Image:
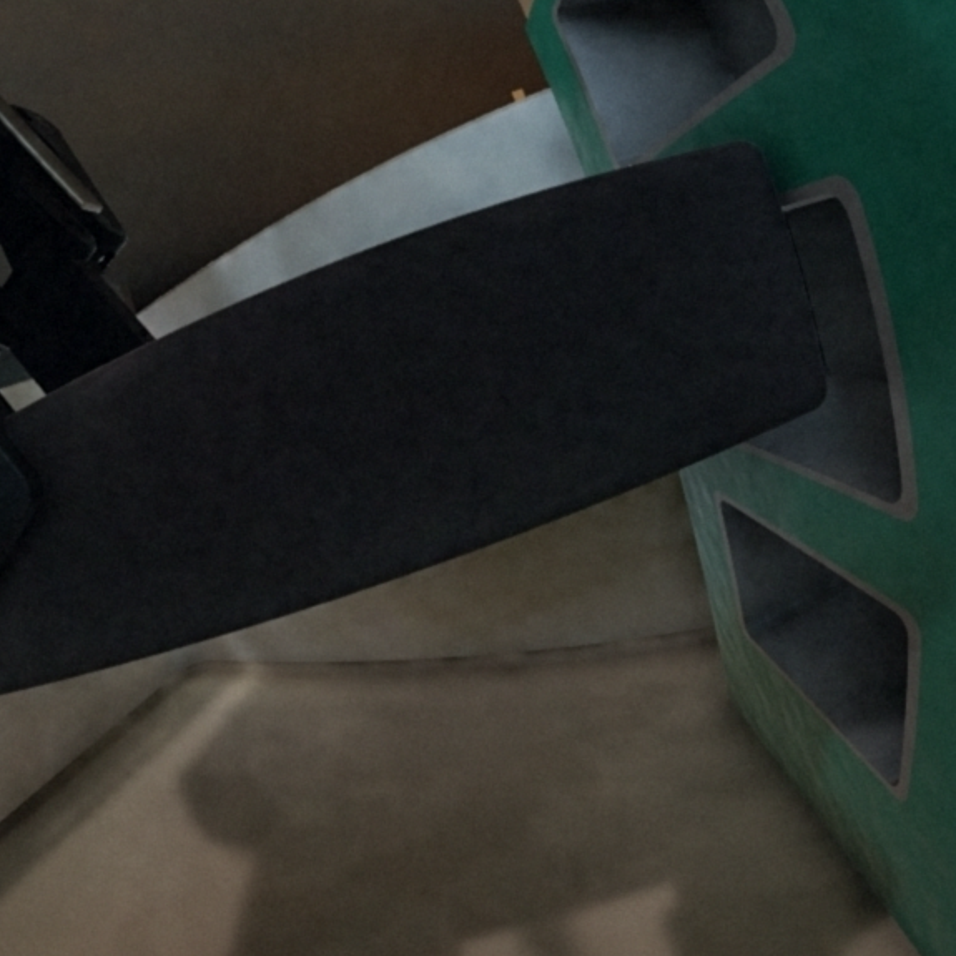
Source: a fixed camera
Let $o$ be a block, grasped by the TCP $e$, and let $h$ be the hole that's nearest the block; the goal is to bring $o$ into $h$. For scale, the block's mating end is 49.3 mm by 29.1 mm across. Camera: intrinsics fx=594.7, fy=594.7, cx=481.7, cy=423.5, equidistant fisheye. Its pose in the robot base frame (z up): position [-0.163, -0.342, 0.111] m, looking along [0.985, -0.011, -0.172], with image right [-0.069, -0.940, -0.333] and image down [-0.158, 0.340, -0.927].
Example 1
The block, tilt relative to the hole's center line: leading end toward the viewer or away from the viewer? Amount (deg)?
0 degrees
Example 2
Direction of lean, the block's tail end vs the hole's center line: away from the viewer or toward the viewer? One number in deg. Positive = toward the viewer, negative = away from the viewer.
0
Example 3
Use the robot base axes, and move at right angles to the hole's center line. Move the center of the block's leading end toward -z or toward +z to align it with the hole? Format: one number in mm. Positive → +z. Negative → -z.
-9.6
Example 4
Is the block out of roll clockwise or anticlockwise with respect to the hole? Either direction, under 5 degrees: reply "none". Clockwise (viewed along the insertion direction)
none
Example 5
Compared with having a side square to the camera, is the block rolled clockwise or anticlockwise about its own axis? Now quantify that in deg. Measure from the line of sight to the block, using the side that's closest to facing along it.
Clockwise, 6 degrees
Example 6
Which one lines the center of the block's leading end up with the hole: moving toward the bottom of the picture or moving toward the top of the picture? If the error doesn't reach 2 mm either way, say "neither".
Down
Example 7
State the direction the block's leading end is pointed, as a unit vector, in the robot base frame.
[0.01, -1.00, 0.01]
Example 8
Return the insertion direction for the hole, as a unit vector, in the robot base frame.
[0.00, -1.00, 0.00]
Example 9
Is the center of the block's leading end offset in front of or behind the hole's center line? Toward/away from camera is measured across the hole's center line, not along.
Behind
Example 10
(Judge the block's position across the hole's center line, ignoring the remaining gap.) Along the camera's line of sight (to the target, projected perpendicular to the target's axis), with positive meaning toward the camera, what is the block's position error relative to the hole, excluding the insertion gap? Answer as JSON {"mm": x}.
{"mm": -5.1}
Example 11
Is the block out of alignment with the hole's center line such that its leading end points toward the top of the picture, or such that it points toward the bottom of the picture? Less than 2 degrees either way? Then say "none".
none
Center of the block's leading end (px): (705, 277)
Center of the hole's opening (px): (751, 344)
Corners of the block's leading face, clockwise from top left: (616, 204), (767, 132), (839, 403), (666, 358)
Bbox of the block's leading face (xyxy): [616, 132, 839, 403]
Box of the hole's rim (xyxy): [648, 189, 904, 509]
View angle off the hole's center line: 62 degrees
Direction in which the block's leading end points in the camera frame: [0.94, -0.35, 0.02]
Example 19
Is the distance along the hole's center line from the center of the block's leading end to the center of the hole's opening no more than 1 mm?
Yes
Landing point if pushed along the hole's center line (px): (709, 276)
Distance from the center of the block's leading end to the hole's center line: 11.5 mm
